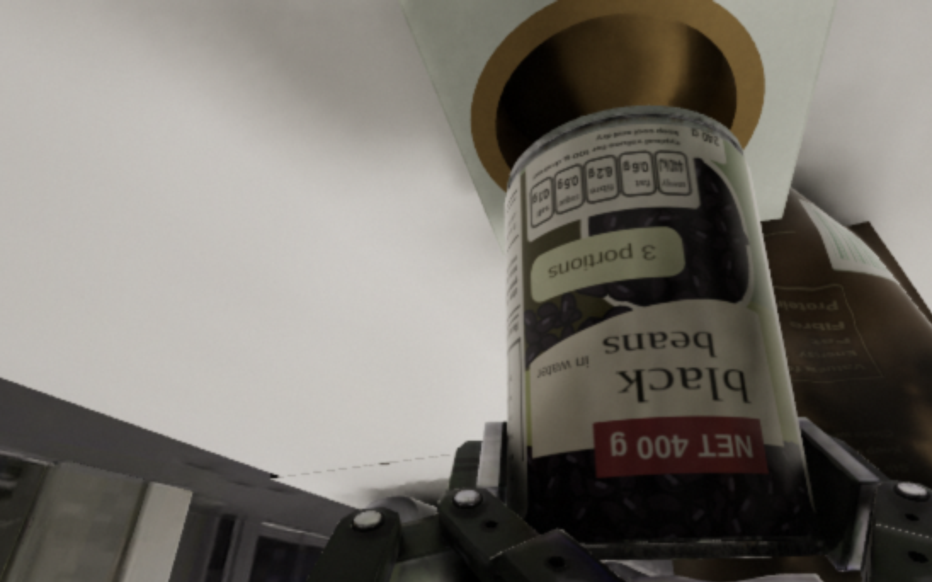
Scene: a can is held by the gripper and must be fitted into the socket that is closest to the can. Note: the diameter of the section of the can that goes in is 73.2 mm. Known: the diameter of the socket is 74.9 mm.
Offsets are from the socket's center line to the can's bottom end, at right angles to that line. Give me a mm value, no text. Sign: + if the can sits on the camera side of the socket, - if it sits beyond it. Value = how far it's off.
-6.3
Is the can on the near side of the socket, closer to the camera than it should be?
No
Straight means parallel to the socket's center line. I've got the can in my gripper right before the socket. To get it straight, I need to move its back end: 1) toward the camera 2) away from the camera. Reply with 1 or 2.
1
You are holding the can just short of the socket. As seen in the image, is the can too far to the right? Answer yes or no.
Yes
